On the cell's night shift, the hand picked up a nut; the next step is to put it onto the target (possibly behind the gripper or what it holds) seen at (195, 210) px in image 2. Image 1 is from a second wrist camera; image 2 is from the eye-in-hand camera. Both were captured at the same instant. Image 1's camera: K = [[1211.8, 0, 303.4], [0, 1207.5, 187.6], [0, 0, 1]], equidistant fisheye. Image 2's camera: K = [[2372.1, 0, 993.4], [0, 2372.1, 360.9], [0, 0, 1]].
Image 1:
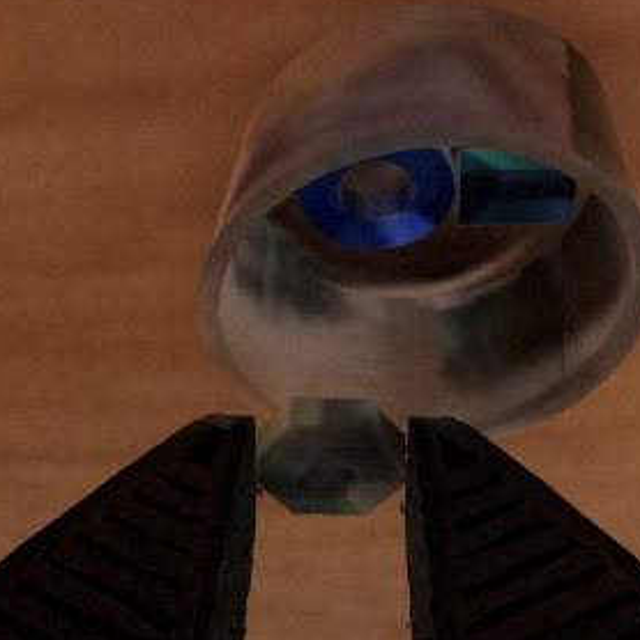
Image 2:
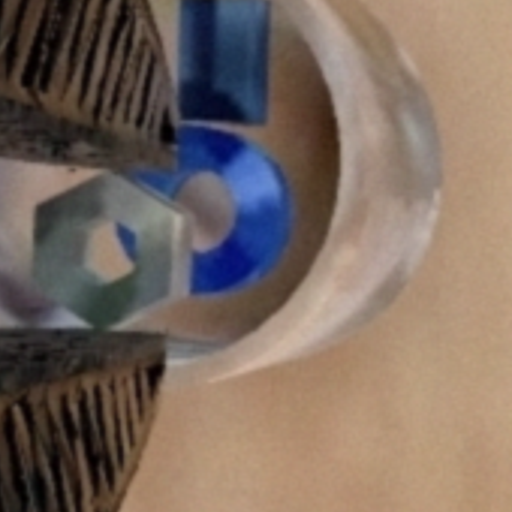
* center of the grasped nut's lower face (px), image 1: (331, 434)
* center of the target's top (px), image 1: (376, 192)
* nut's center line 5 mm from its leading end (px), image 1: (329, 482)
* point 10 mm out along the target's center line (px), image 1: (379, 260)
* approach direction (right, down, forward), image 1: [0.02, -0.64, 0.77]
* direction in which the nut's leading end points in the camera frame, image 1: [0.04, -0.71, 0.71]
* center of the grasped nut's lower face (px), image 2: (124, 251)
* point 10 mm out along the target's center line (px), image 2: (150, 203)
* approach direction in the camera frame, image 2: [0.07, -0.01, 1.00]
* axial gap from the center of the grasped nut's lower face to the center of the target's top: 26.7 mm
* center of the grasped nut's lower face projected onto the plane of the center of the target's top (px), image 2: (247, 262)
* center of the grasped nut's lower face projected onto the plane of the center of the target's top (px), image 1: (331, 231)
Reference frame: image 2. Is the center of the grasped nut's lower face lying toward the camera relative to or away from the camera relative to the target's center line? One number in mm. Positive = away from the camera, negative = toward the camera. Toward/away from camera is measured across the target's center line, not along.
-5.6
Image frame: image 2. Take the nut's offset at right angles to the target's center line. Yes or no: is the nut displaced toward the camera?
Yes
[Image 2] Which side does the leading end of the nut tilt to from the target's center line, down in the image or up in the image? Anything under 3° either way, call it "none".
none
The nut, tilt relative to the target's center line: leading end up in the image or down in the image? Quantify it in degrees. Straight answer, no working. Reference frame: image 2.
up, 1°
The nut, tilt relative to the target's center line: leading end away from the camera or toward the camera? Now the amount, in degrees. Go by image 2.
away, 5°
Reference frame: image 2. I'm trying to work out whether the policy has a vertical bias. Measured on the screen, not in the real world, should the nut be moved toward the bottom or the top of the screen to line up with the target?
Top
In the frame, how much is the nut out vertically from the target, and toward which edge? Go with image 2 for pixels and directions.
4.3 mm, toward the bottom edge
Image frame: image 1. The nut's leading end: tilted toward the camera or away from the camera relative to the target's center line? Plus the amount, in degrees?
toward, 5°
